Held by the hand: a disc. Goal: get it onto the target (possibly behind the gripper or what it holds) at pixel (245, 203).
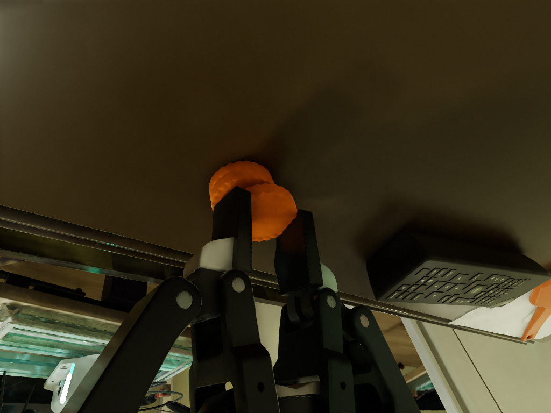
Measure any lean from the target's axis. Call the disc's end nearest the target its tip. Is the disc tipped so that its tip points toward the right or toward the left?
Its tip points toward the left.
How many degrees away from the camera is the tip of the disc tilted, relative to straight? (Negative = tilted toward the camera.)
2°
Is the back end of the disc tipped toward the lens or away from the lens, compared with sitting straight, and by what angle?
Toward the lens, 2°
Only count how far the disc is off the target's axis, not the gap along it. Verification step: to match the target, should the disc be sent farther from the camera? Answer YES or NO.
NO
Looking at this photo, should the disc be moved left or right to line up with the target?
It should be moved left.
